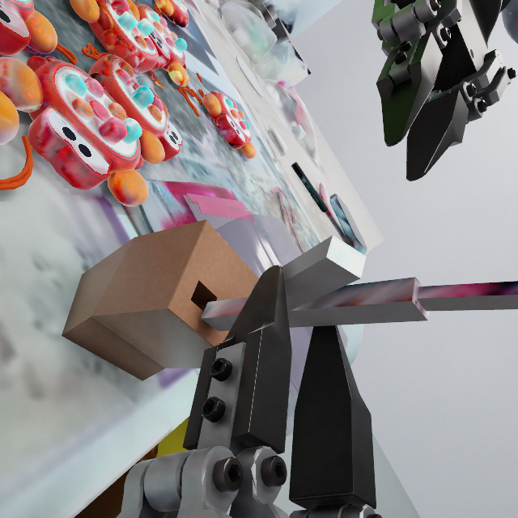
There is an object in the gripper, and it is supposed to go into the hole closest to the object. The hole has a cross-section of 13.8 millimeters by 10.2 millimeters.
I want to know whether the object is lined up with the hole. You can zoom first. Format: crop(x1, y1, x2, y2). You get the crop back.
crop(140, 240, 270, 370)
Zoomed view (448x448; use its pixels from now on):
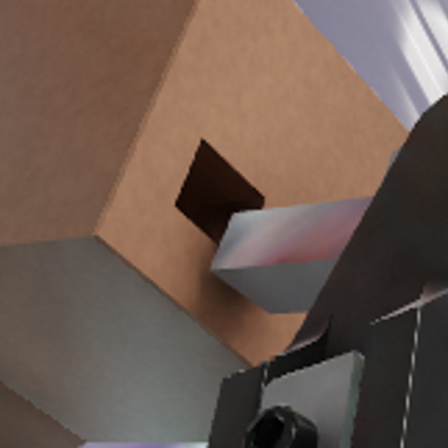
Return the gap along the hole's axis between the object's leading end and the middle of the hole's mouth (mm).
3 mm
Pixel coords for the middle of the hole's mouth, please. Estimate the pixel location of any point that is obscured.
(221, 202)
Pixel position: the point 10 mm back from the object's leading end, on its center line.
(306, 260)
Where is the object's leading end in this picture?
(250, 263)
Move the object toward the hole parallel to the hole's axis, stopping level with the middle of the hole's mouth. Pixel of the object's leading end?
(234, 265)
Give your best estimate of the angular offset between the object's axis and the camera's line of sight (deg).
41°
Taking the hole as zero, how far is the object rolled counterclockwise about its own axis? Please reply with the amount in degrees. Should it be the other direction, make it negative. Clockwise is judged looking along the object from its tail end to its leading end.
1
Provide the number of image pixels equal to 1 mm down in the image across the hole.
8.0
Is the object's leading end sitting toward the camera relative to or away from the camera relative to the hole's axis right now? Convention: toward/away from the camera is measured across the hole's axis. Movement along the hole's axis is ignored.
Away
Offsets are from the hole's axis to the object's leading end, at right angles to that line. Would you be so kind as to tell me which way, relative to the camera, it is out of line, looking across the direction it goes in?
Away from the camera
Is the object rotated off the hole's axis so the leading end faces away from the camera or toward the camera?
Away
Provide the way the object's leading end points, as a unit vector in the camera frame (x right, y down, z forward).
[-0.73, 0.13, 0.67]
